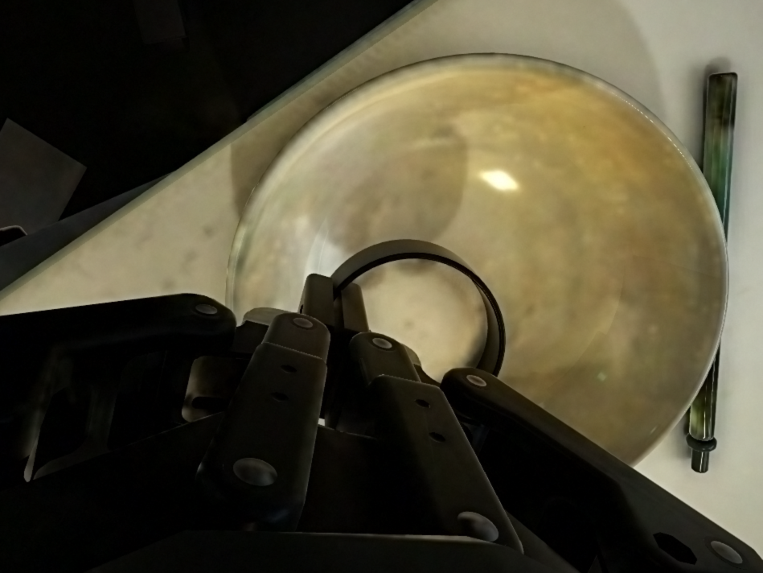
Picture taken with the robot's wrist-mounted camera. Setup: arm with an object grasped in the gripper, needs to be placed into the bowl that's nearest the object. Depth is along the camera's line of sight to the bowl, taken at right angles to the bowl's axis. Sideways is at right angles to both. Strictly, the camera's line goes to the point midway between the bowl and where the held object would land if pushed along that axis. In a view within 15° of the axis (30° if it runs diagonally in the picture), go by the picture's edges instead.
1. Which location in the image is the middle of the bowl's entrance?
[471, 318]

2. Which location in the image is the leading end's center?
[402, 327]

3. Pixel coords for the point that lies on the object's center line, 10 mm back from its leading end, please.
[408, 341]

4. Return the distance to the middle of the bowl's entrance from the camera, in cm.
18.4 cm

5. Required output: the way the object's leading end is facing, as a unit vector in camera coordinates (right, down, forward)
[-0.09, -0.29, 0.95]

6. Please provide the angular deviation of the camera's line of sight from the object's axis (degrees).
23°

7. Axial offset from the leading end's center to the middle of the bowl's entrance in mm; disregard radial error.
2.0 mm

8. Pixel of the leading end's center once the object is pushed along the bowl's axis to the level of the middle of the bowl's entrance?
[401, 324]

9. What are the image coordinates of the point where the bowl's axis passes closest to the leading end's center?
[472, 321]
